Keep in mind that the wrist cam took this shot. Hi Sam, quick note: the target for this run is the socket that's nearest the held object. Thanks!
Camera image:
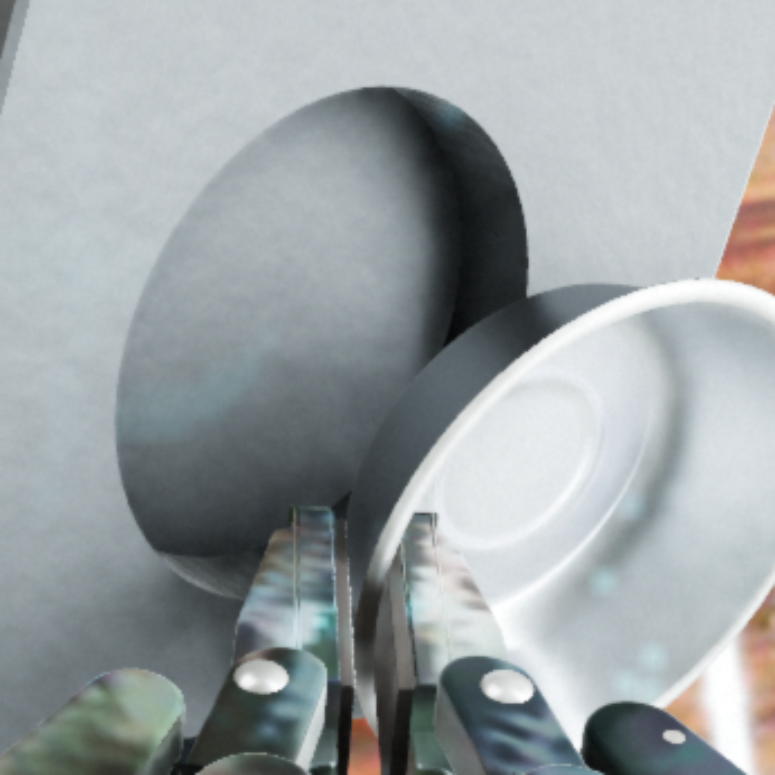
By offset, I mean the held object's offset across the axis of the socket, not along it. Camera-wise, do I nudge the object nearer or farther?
nearer
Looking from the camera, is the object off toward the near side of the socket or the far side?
Far side
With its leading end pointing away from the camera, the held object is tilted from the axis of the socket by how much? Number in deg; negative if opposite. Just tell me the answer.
+5
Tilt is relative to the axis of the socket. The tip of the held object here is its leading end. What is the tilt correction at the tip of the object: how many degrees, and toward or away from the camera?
5° toward the camera
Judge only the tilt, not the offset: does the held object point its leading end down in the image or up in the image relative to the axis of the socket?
up
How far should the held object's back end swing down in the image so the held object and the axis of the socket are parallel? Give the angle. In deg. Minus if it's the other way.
-11
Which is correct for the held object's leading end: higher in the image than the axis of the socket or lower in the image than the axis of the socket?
lower
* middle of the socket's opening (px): (343, 353)
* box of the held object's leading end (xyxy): [343, 286, 667, 626]
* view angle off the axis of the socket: 48°
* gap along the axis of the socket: 7.6 mm
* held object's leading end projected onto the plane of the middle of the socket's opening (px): (473, 442)
